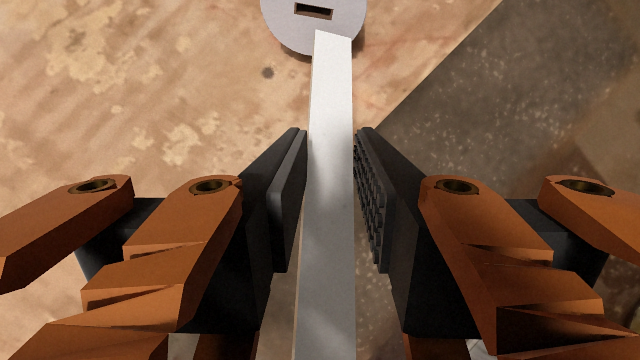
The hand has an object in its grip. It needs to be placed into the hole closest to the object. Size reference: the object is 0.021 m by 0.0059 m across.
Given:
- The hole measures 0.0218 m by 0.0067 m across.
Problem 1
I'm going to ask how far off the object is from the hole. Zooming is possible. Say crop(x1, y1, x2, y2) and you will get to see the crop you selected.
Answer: crop(230, 0, 450, 220)
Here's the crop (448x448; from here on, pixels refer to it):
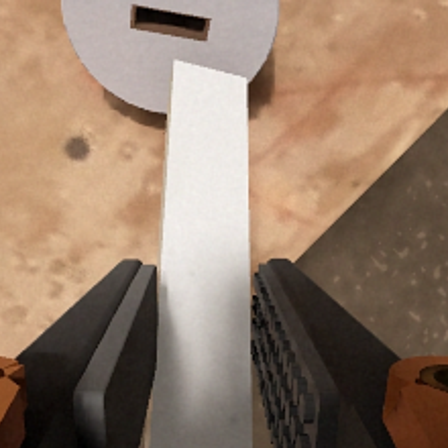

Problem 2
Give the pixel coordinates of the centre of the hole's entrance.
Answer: (170, 23)

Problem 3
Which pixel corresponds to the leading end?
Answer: (208, 78)

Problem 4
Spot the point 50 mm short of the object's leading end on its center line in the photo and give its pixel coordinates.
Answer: (204, 220)

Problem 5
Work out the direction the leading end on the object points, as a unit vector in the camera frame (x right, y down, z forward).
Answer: [0.04, -0.92, 0.40]

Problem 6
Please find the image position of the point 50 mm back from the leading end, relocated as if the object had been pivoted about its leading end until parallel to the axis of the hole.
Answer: (202, 218)

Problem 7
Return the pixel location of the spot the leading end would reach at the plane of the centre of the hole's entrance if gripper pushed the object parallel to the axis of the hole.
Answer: (210, 18)

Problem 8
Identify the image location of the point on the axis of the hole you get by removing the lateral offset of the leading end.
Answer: (164, 83)

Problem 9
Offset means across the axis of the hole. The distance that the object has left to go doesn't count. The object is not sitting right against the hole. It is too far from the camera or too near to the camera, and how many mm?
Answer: Too near to the camera, by 2.7 mm.

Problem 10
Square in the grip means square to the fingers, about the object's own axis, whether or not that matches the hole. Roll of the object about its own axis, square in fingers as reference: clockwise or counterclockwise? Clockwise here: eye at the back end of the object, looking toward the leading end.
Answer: clockwise

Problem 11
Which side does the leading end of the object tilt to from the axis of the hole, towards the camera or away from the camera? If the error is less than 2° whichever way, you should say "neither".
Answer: neither

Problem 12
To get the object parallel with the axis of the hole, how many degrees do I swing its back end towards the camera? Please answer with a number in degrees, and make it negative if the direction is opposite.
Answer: +1

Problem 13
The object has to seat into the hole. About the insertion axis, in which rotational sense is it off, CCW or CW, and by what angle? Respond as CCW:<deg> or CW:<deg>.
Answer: CW:5

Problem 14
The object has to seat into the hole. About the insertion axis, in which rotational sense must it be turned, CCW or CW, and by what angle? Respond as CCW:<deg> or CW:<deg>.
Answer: CCW:5

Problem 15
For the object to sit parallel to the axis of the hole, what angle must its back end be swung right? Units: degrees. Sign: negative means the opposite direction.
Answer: -1
